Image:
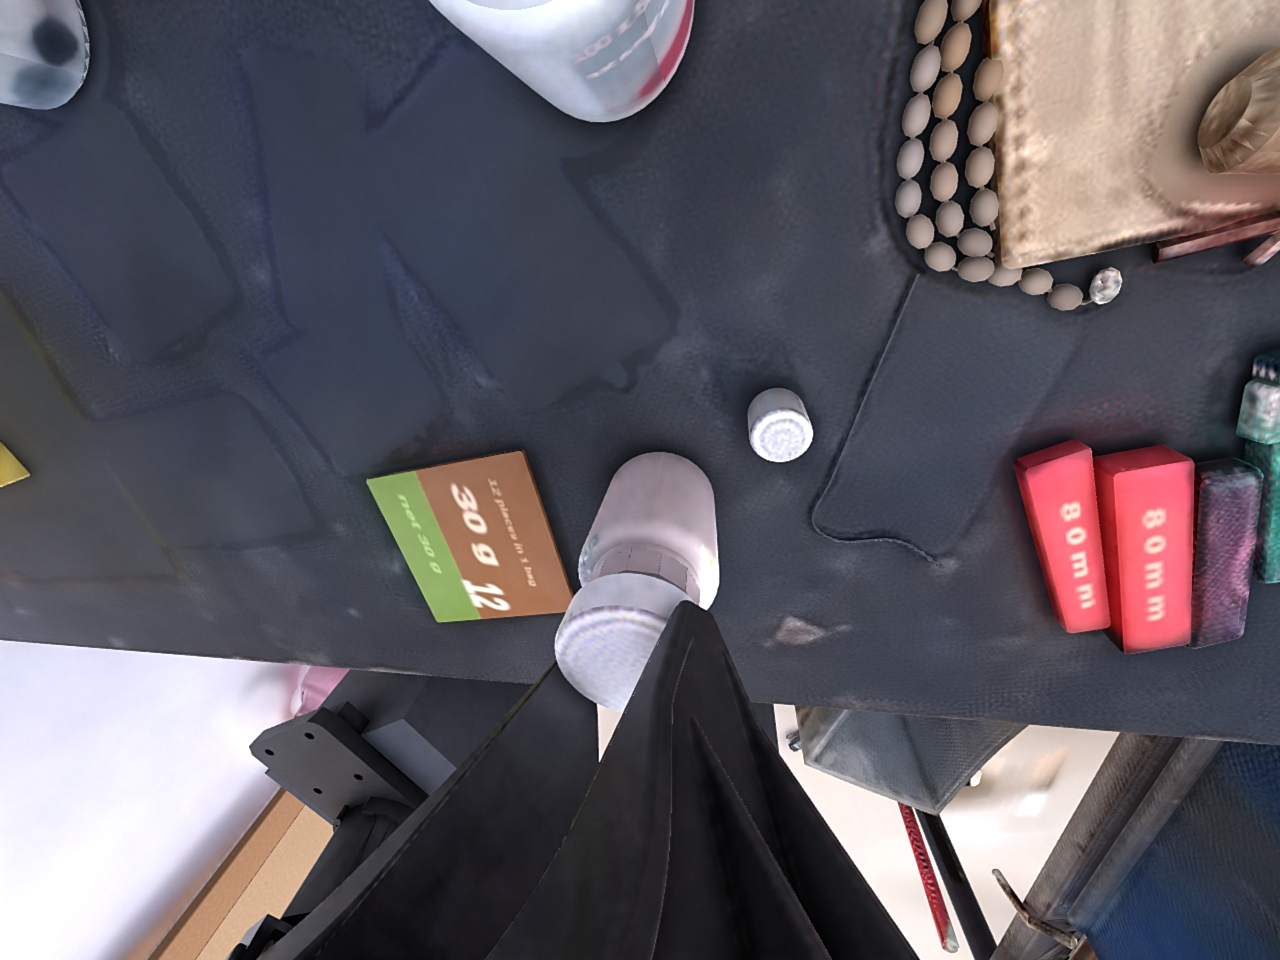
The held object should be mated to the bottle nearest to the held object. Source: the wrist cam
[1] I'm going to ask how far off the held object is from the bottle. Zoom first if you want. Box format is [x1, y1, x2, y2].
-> [490, 540, 740, 790]
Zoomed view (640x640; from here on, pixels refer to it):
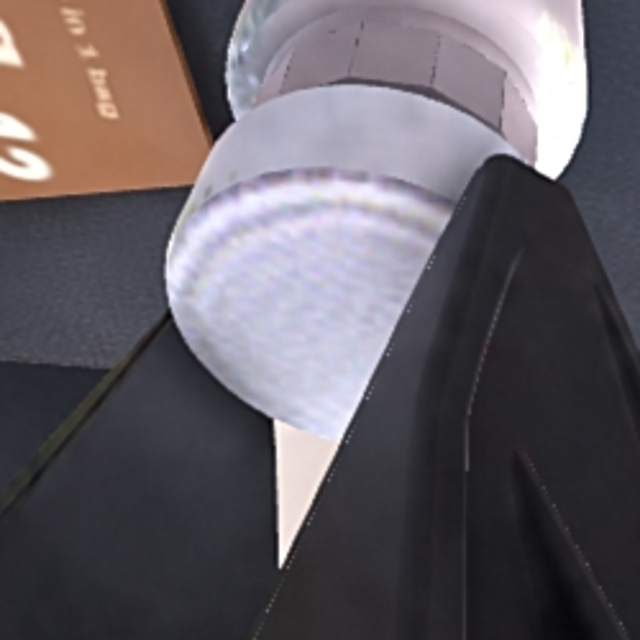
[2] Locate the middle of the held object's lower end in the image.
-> (379, 220)
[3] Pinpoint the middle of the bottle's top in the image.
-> (382, 201)
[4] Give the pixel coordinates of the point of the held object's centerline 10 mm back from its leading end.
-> (360, 296)
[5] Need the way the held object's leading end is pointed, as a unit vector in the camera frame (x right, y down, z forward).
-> [0.18, -0.46, 0.87]
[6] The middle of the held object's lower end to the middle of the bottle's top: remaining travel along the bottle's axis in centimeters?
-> 0.3 cm
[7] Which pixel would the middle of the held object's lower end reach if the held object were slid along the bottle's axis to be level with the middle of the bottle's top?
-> (383, 199)
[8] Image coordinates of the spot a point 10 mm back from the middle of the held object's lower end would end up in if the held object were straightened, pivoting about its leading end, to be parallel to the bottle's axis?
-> (365, 295)
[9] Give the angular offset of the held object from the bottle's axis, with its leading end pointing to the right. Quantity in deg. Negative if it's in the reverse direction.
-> 2
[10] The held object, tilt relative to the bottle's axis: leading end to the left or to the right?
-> Right
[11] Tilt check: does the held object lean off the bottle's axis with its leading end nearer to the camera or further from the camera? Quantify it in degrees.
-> 1° nearer
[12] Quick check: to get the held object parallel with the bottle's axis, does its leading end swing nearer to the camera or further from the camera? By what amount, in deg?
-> 1° further
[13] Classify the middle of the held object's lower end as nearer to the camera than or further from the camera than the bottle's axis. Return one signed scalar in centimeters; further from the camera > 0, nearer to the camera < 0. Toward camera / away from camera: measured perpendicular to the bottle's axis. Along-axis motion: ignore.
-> 0.0
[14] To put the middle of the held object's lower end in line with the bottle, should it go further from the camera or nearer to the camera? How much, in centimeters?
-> 0.0 cm
